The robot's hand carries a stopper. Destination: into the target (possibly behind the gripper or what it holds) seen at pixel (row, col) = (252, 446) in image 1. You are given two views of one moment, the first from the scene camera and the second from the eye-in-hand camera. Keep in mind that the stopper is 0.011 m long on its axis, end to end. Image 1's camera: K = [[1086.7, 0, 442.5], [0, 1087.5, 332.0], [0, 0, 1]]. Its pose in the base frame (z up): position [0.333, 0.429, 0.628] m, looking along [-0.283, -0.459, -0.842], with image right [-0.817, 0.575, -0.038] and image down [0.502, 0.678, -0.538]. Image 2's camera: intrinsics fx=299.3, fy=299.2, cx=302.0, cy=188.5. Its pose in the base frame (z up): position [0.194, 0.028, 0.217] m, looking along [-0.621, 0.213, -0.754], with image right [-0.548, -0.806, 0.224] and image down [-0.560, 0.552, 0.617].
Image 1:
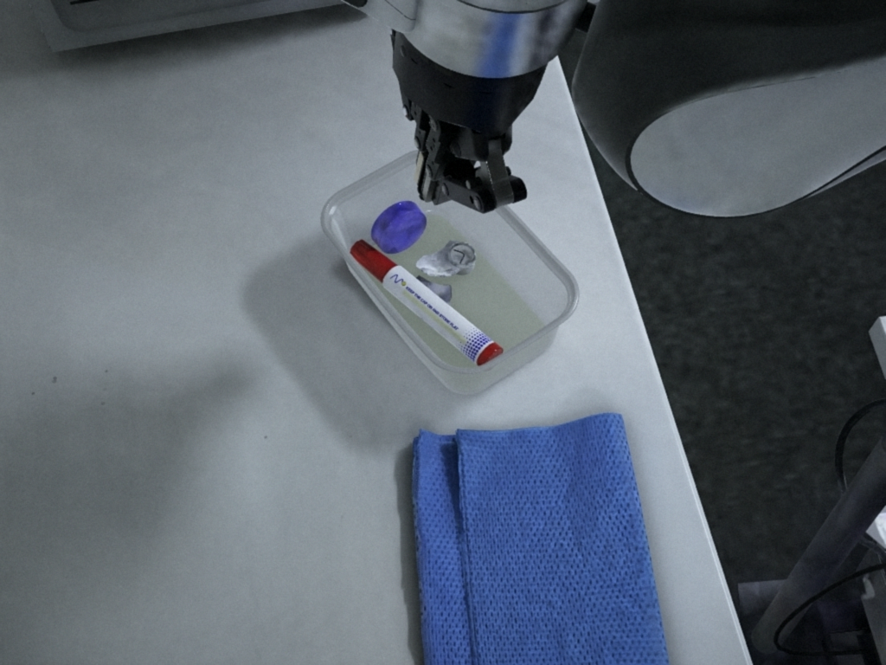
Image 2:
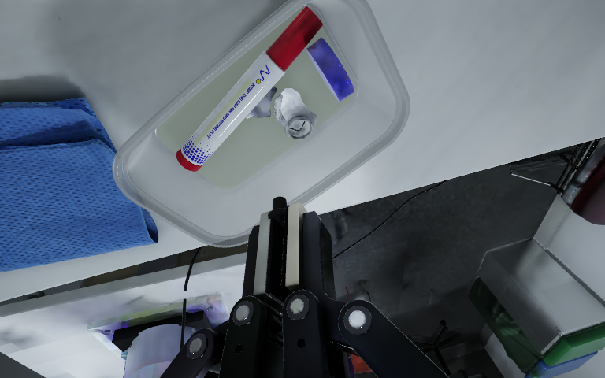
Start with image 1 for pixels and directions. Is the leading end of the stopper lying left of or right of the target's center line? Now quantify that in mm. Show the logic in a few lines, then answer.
Leading end at (423, 197), target at (446, 252)
Gap along the axis ≈ 60.8 mm
Pushed straight in, it lands at (428, 257)
Its miss has a component of 17.8 px left
Scale that way ≈ 1.53 px/mm
Offset = 17.8 / 1.53 = 11.6 mm
So: Left, 11.6 mm
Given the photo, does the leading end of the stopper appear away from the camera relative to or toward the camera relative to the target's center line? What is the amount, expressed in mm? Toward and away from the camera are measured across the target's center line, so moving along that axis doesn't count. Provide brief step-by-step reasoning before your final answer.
Image 1: leading end at (423, 197), target at (446, 252)
Image 2: leading end at (279, 199), target at (268, 149)
Let g be the gap along the axis, d the offset away from image 1's camera, and s the offset to the right in image 1
s ≈ -11.6 mm
In image 1 it looks 34.3 mm out along the axis: 0.6 g + 0.8 d + 0.01 s = 34.3
In image 2 it looks -1.3 mm across the axis (right is positive): 0.99 d - 0.11 s = -1.3
Solving: g = 60.8 mm, d = -2.6 mm
So: Toward, 2.6 mm
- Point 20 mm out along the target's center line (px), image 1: (445, 233)
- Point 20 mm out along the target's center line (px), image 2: (273, 167)
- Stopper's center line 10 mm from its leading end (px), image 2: (280, 219)
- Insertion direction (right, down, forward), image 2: [-0.22, -0.62, 0.75]
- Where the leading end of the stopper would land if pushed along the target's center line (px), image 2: (262, 133)
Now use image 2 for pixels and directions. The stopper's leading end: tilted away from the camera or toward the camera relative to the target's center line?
Toward
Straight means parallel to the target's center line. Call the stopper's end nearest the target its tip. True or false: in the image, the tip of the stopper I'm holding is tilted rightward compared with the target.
True
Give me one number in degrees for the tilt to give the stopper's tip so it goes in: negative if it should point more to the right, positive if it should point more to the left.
+9°
